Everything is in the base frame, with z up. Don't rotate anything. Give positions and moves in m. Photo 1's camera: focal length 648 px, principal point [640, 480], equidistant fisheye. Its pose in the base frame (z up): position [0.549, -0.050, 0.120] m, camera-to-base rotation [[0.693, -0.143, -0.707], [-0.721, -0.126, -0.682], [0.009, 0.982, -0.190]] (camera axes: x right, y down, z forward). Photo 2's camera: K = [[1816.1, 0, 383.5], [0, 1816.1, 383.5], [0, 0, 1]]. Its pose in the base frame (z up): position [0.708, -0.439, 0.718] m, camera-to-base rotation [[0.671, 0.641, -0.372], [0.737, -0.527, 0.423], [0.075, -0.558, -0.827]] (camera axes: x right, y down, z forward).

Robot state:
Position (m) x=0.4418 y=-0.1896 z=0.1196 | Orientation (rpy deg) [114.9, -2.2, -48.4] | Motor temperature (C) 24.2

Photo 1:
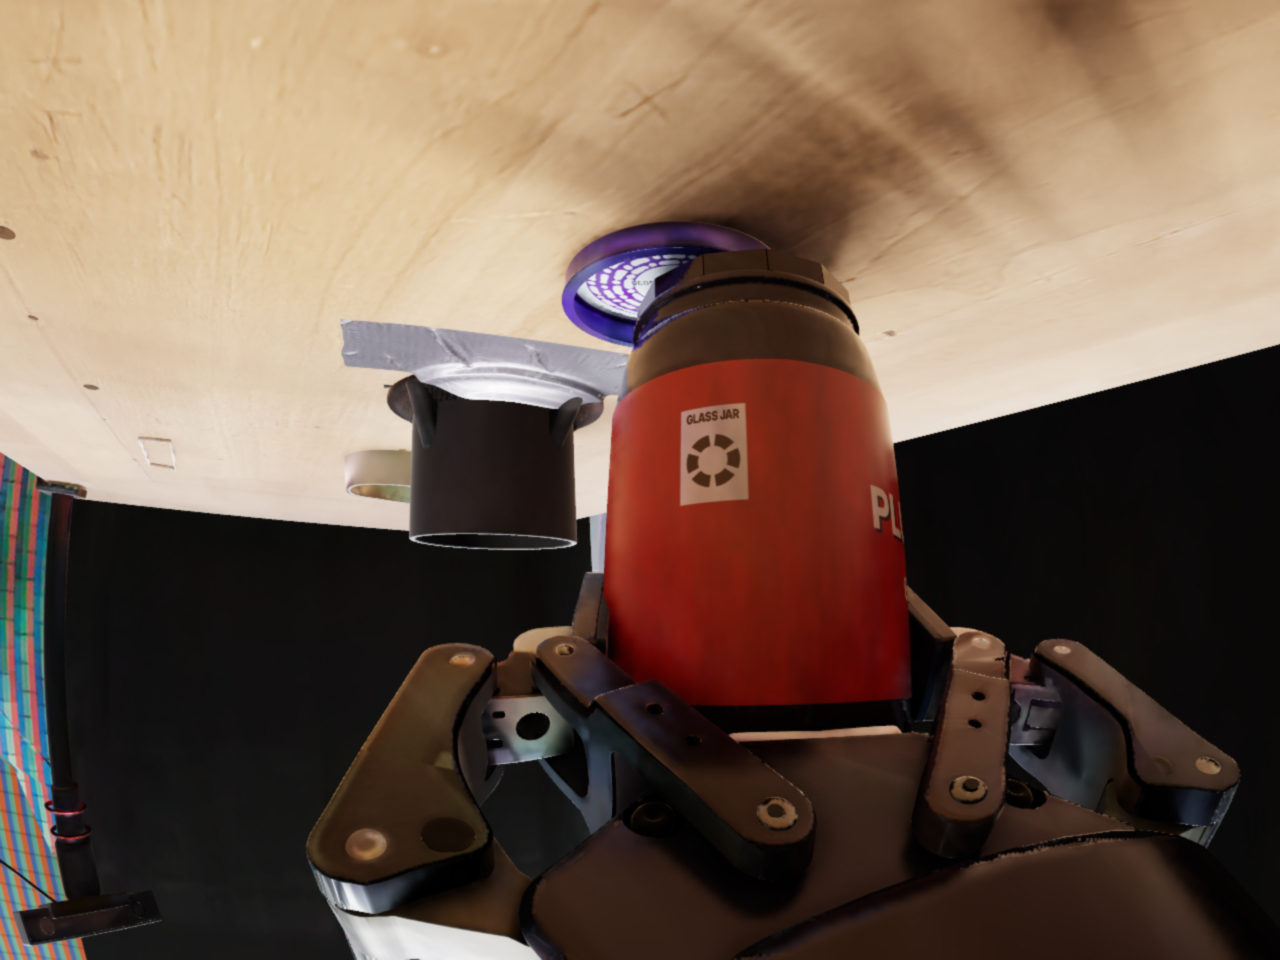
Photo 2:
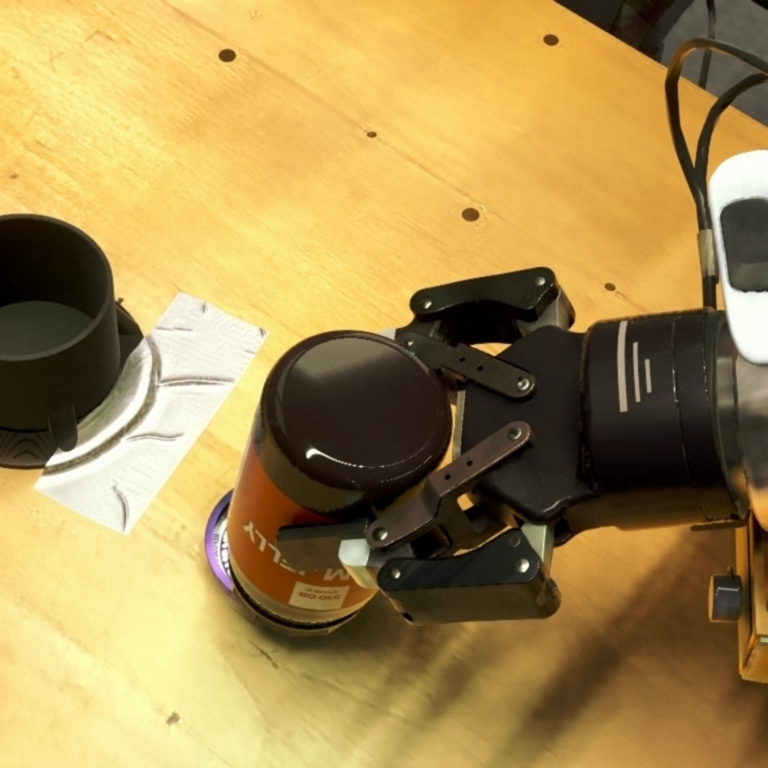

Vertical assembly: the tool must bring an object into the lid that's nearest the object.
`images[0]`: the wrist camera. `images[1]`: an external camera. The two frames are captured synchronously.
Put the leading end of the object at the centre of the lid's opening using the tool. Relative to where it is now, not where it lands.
x=-0.0191 y=0.0079 z=-0.0060

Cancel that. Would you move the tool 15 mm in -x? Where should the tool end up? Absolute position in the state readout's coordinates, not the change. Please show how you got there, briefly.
Now at x=0.4418 y=-0.1896 z=0.1196
Move by x=-0.0150 y=0.0000 z=0.0000
x: 0.4418 - 0.0150 = 0.4268
y: -0.1896 + 0.0000 = -0.1896
z: 0.1196 + 0.0000 = 0.1196
Answer: x=0.4268 y=-0.1896 z=0.1196
